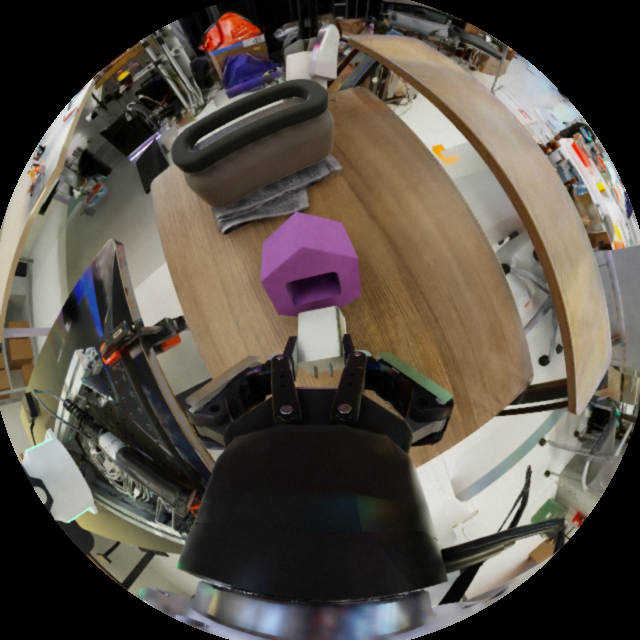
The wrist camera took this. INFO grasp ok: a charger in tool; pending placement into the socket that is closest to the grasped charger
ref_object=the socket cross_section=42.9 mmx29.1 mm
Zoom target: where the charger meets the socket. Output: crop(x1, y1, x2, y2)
crop(200, 220, 380, 400)
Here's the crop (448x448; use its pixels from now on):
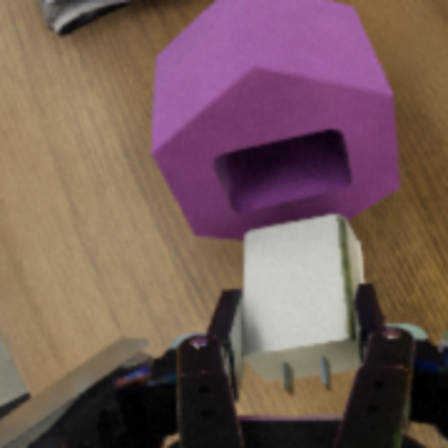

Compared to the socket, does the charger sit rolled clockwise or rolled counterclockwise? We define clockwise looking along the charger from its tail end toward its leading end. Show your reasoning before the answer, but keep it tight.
Across its leading end, its midline runs from (254, 250) to (354, 228)
Matched to the socket, that would run from (251, 246) to (355, 233)
So it's rolled about 9° counterclockwise
Answer: Counterclockwise

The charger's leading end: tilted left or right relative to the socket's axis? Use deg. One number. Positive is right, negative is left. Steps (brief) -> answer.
Leading end at (303, 240)
50 mm back along its center line: (306, 368)
If it were straight, that would be at (327, 366)
The difference has a component of 21.7 px left
At about 3.22 px/mm, that's 21.7 / 3.22 = 6.7 mm
Its tail end leans asin(6.7 / 50) = 8° that way, so its leading end points right
Answer: 8

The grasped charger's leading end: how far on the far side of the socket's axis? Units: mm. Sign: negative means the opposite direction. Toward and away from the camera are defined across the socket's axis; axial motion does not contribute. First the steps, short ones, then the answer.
Leading end at (303, 240), socket at (284, 172)
Gap along the axis ≈ 7.1 mm
Pushed straight in, it lands at (300, 224)
Its miss has a component of 54.4 px farther from the camera
Scale that way ≈ 1.89 px/mm
Offset = 54.4 / 1.89 = 28.8 mm
Answer: 28.8

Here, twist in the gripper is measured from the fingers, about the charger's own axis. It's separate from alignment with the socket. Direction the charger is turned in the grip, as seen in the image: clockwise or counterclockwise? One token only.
counterclockwise

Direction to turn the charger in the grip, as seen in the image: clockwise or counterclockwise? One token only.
clockwise

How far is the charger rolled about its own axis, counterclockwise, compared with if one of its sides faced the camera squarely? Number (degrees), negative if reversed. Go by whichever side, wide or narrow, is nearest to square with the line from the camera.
18
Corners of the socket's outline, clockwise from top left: (209, 157), (343, 124), (353, 186), (233, 214)
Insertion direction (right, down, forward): [-0.15, -0.79, 0.59]
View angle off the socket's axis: 46°
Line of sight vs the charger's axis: 53°
